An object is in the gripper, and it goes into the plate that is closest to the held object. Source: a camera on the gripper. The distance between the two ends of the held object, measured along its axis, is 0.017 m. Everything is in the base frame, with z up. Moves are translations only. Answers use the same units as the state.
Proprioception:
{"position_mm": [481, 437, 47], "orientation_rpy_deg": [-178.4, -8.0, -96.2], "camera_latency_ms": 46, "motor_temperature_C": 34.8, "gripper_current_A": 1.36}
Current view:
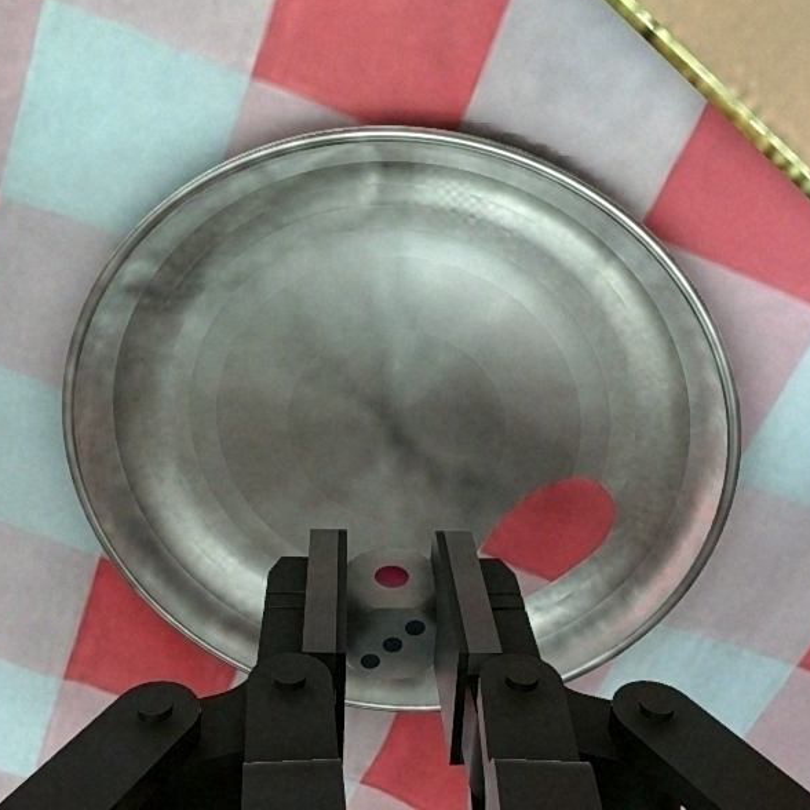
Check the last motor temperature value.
34.8 C
